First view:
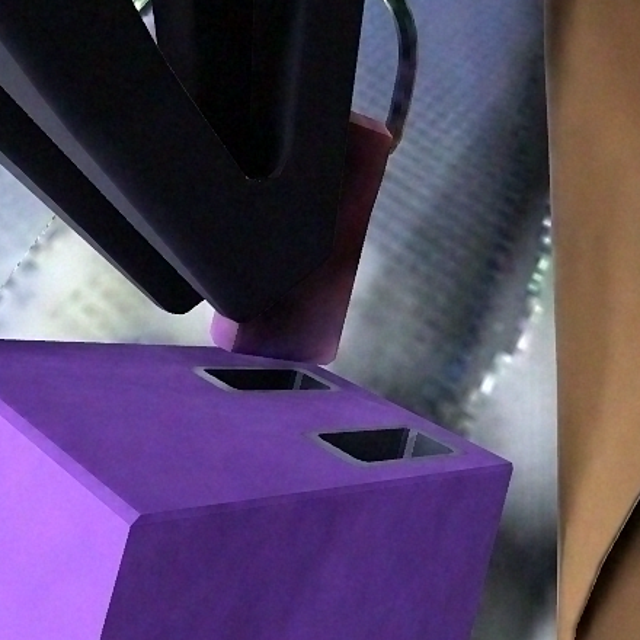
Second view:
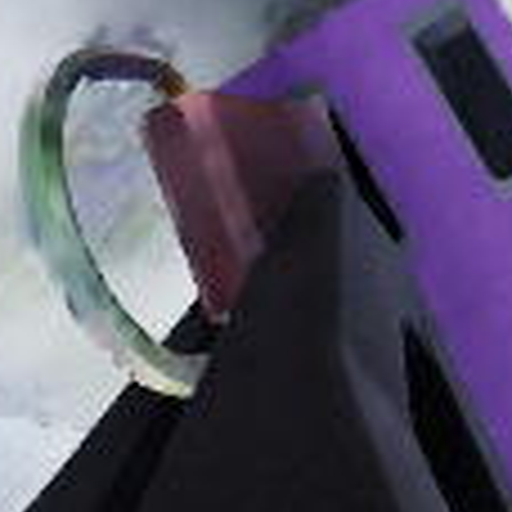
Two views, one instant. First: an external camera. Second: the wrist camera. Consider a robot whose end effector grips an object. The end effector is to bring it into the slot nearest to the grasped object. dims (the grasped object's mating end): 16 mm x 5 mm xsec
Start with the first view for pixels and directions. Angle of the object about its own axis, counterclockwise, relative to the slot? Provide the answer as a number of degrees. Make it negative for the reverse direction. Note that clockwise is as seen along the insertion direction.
-8

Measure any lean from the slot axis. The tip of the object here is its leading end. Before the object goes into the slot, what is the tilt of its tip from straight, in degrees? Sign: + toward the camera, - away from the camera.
+4°

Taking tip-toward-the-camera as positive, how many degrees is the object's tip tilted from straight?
4 degrees
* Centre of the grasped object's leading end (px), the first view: [271, 354]
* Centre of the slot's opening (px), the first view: [269, 379]
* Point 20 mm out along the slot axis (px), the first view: [315, 206]
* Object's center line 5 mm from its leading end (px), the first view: [282, 310]
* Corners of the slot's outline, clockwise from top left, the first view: [199, 368], [297, 369], [334, 389], [237, 390]
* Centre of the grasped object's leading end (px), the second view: [331, 184]
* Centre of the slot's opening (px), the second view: [340, 177]
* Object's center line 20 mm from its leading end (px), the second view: [249, 198]
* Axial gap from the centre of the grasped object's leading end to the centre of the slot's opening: 2.7 mm
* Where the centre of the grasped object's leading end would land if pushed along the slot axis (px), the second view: [338, 182]
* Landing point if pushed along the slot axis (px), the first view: [265, 378]
